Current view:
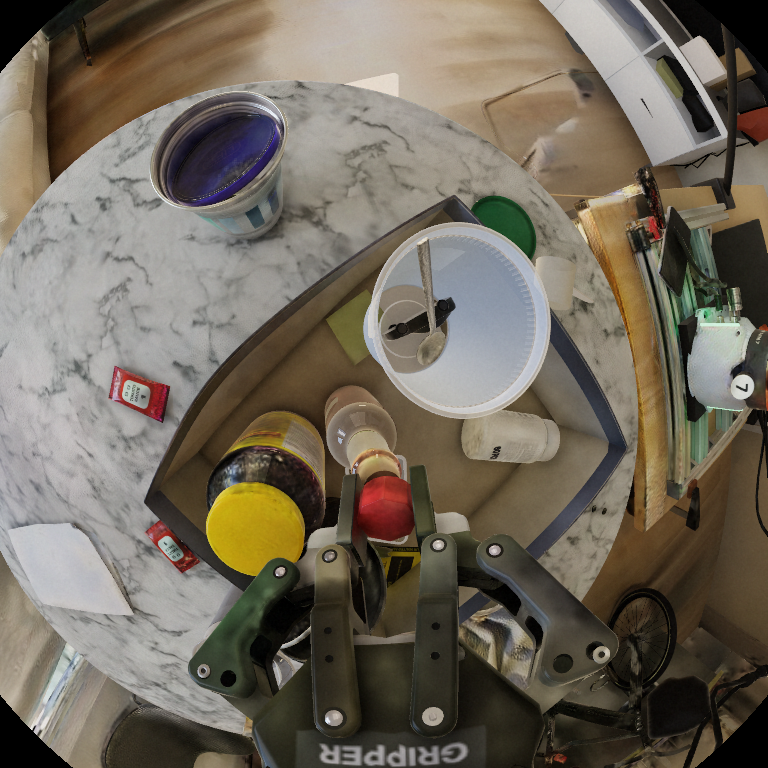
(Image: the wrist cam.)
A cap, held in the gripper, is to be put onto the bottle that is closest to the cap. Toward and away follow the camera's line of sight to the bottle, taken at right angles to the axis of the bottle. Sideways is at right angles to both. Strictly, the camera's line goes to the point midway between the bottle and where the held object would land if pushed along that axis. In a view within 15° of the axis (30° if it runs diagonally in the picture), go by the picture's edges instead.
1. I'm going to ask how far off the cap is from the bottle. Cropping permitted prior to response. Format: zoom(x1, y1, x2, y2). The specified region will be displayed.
zoom(340, 430, 440, 530)
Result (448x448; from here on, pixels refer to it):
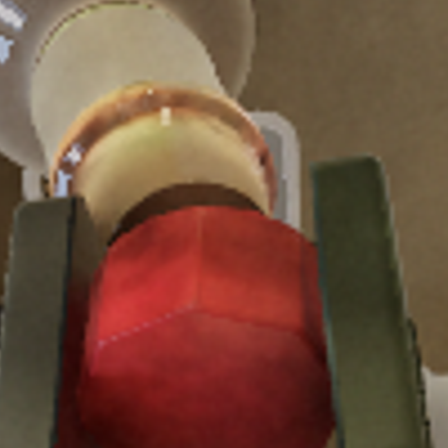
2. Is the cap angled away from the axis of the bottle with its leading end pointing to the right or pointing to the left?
right
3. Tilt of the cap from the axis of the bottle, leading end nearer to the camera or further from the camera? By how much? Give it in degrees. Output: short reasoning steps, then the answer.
Leading end at [214, 304]
10 mm back along its center line: [212, 375]
If it were straight, that would be at [234, 351]
The difference has a component of 16.0 px further from the camera
At about 9.27 px/mm, that's 16.0 / 9.27 = 1.7 mm
Its back end leans asin(1.7 / 10) = 10° that way, so its leading end points nearer to the camera
So: 10 degrees nearer
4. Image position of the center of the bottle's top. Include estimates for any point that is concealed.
[191, 262]
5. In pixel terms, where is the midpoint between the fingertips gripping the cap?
[217, 240]
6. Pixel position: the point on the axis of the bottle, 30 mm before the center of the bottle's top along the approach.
[253, 404]
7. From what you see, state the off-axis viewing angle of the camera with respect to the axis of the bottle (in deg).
27
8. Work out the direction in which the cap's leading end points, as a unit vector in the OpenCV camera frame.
[0.03, -0.38, 0.93]
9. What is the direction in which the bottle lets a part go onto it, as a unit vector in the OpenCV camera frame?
[-0.18, -0.12, 0.98]
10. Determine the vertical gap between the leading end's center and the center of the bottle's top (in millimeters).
9.6
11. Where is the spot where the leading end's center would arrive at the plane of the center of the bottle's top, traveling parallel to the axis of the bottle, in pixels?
[196, 264]
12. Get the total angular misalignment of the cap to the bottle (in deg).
19
